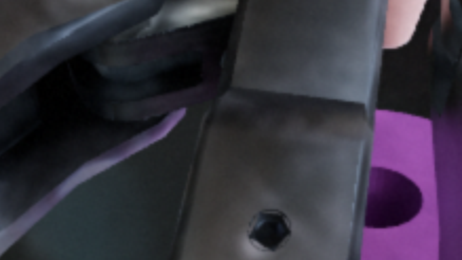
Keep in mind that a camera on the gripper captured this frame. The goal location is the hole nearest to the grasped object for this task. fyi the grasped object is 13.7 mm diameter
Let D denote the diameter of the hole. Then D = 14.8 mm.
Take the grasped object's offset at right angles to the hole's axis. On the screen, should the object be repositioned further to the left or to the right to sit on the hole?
It should be repositioned further to the right.

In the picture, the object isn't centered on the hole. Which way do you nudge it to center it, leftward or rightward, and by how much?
Rightward, 2 mm

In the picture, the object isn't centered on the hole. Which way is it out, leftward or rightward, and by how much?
Leftward, 2 mm
